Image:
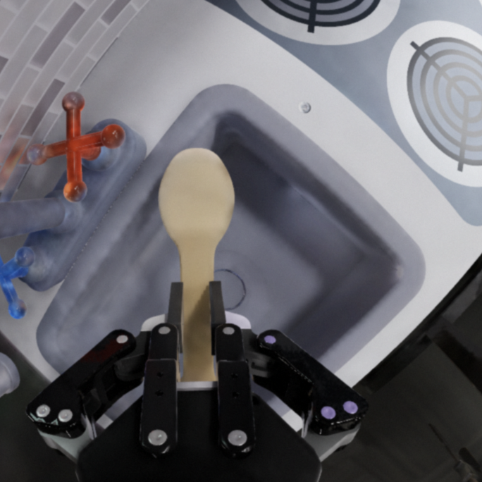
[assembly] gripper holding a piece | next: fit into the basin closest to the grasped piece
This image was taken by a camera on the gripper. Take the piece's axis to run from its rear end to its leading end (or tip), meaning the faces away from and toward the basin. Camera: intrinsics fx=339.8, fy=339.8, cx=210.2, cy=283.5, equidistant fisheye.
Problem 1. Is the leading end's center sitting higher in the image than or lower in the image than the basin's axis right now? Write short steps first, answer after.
Leading end at x=201, y=285, basin at x=203, y=315
Gap along the axis ≈ 17.7 mm
Pushed straight in, it lands at x=207, y=278
Its miss has a component of 37.5 px up in the image
Scale that way ≈ 1.49 px/mm
Offset = 37.5 / 1.49 = 25.2 mm
So: higher
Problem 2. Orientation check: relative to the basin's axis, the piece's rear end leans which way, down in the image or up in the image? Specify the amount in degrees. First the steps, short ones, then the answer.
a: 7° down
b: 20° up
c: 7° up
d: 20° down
Leading end at x=201, y=285
10 mm back along its center line: x=201, y=287
If it were straight, that would be at x=197, y=289
The difference has a component of 2.3 px up in the image
At about 1.74 px/mm, that's 2.3 / 1.74 = 1.3 mm
Its rear end leans asin(1.3 / 10) = 7° that way, so its leading end points down in the image
So: c
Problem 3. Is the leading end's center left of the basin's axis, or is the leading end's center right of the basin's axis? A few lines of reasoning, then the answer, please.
Leading end at x=201, y=285, basin at x=203, y=315
Gap along the axis ≈ 17.7 mm
Pushed straight in, it lands at x=207, y=278
Its miss has a component of 4.3 px right
Scale that way ≈ 1.53 px/mm
Offset = 4.3 / 1.53 = 2.8 mm
So: right
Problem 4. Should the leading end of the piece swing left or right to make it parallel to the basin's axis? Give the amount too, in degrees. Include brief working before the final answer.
Leading end at x=201, y=285
10 mm back along its center line: x=201, y=287
If it were straight, that would be at x=197, y=289
The difference has a component of 3.6 px right
At about 1.77 px/mm, that's 3.6 / 1.77 = 2.0 mm
Its rear end leans asin(2.0 / 10) = 12° that way, so its leading end points left
So: 12° right
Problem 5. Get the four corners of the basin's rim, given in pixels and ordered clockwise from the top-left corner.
x=223, y=97, x=411, y=272, x=190, y=465, x=44, y=342
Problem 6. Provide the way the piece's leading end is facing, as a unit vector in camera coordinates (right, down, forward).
[-0.02, -0.12, 0.99]
